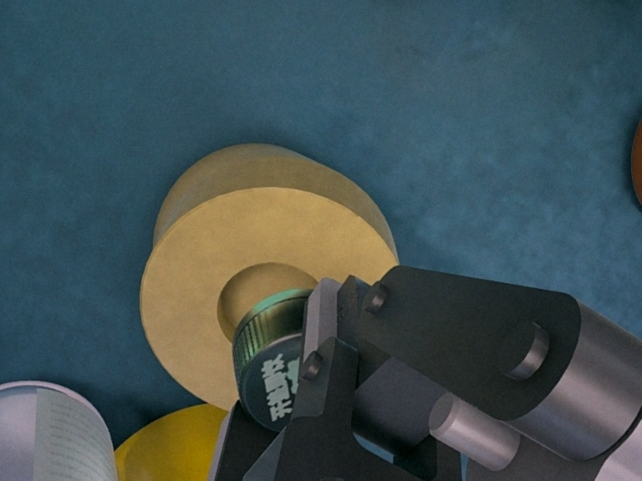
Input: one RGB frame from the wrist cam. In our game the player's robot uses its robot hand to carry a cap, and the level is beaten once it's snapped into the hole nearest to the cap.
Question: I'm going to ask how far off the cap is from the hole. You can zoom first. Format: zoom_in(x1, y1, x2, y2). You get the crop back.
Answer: zoom_in(150, 110, 510, 470)
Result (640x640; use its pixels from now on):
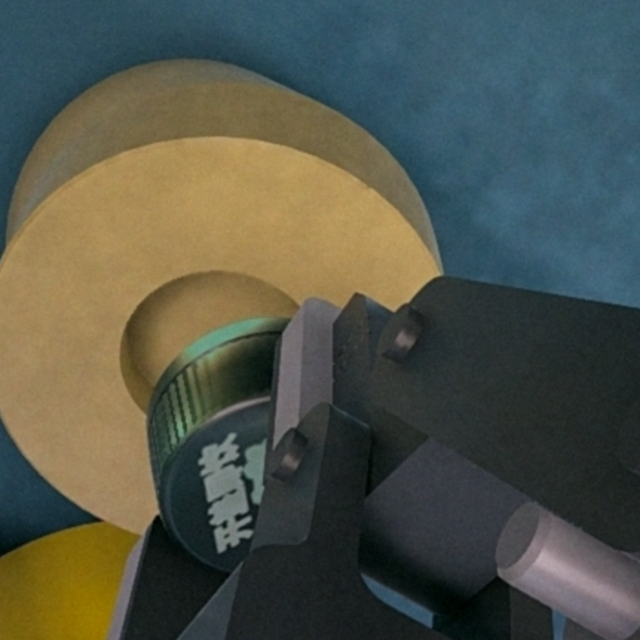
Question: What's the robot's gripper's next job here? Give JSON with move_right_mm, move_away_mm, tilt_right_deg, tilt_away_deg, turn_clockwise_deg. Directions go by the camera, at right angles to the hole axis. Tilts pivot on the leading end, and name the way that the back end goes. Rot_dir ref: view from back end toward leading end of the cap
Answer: {"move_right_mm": -6.4, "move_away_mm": 12.4, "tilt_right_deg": -12, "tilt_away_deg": -4, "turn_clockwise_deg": 0}
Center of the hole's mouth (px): (219,360)
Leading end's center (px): (259,412)
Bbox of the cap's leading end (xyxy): [145, 315, 369, 501]
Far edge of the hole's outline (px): (214,444)
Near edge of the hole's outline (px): (225,270)
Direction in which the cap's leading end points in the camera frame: [-0.22, -0.48, 0.85]
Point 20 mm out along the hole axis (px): (212,428)
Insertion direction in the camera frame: [-0.01, -0.42, 0.91]
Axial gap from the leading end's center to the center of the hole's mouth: 34.2 mm
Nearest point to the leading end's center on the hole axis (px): (206,485)
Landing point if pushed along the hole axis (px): (264,295)
